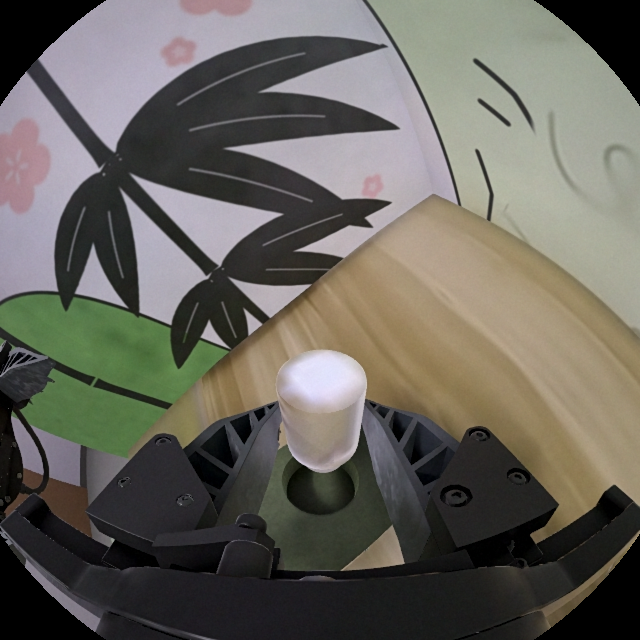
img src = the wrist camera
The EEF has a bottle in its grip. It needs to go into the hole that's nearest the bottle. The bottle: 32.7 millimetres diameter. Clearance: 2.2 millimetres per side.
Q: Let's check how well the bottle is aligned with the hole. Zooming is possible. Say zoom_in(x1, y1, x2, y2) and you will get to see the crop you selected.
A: zoom_in(210, 350, 440, 580)
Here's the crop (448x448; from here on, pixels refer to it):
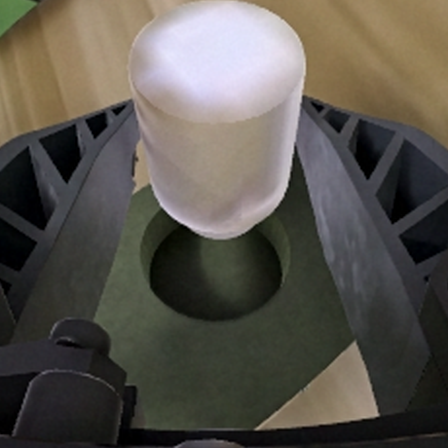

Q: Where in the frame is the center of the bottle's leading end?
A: [220, 202]

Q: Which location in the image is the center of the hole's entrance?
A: [214, 251]

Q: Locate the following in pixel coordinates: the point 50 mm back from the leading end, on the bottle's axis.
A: [217, 73]

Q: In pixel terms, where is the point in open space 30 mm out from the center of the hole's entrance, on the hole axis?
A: [213, 202]

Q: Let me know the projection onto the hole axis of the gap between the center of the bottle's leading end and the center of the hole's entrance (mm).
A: 0.8 mm

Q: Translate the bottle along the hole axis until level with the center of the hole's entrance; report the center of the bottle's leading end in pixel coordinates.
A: [220, 203]

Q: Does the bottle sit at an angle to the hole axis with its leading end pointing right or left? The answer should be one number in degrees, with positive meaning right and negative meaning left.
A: 1

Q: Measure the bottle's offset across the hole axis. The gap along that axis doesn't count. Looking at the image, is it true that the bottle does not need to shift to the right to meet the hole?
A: Yes

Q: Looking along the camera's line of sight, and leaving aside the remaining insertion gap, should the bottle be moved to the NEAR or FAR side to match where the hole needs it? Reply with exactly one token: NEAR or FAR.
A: NEAR

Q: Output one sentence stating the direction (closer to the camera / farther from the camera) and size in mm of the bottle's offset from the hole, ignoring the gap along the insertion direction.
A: The bottle is 13.7 mm farther from the camera.

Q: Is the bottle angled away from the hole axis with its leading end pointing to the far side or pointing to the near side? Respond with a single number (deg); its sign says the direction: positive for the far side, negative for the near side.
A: -4

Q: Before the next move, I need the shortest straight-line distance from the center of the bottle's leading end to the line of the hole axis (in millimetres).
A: 13.8 mm
